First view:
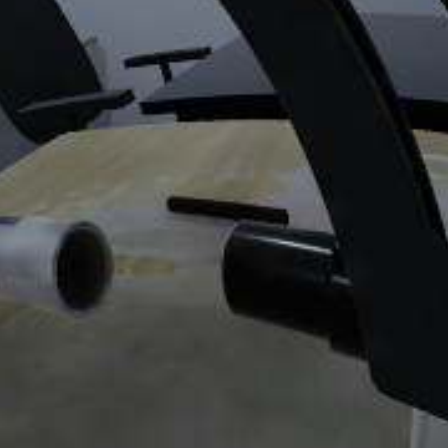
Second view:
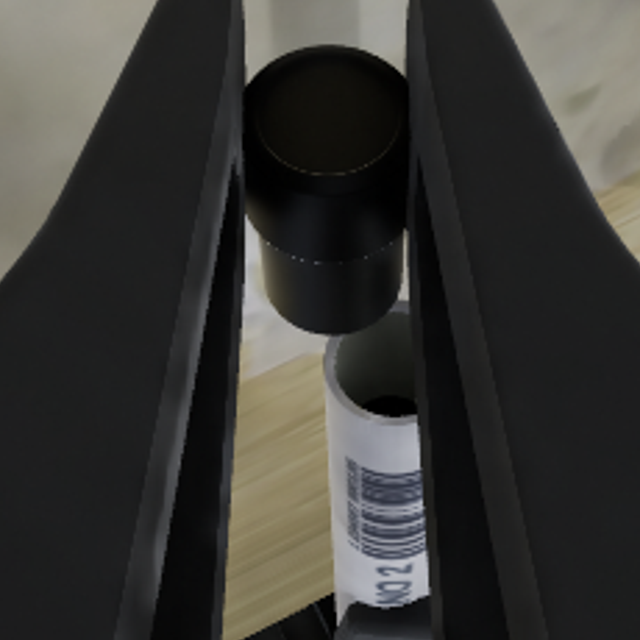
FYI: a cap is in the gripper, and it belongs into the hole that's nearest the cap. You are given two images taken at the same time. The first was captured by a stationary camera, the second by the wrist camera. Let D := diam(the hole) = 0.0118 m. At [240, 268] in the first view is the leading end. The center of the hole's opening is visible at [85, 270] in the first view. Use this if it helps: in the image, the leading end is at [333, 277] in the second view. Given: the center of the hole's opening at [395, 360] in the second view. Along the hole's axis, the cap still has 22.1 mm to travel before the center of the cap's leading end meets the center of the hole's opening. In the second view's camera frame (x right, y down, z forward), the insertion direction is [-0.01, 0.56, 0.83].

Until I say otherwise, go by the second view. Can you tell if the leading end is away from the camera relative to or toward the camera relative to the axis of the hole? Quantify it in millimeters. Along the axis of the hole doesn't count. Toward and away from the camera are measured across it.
4 mm toward

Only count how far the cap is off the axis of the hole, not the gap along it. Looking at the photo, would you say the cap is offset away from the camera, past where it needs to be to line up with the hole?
No

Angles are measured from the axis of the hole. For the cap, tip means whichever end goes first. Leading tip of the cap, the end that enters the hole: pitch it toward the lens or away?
Toward the lens

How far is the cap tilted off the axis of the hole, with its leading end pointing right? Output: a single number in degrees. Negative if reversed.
0
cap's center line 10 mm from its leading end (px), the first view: [311, 282]
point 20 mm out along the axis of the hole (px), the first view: [204, 296]
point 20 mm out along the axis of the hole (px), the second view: [398, 252]
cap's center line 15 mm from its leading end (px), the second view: [330, 181]
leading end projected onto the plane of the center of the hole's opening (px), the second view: [337, 395]
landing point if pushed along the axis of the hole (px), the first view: [109, 244]
